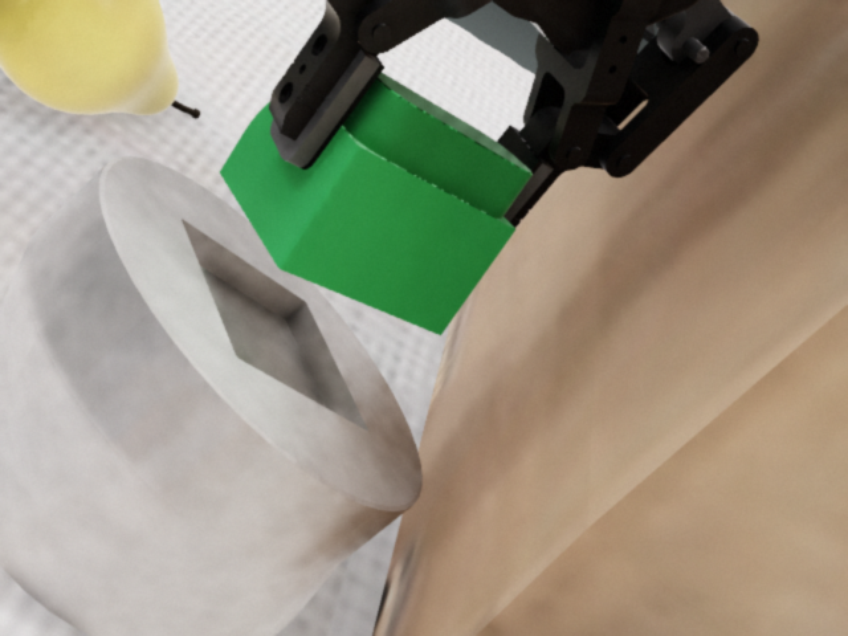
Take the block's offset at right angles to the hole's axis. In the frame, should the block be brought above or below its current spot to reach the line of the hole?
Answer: Below

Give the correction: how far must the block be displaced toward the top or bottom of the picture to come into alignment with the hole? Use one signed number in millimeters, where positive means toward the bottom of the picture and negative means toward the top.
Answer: +6.3 mm

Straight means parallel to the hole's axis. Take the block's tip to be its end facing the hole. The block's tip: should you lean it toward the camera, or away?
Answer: toward

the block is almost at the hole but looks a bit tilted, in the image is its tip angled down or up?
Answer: its tip is angled down.

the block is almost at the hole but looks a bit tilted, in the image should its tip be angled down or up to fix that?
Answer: its tip should be angled up.

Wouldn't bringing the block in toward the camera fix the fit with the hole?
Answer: Yes

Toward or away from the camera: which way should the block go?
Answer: Toward the camera
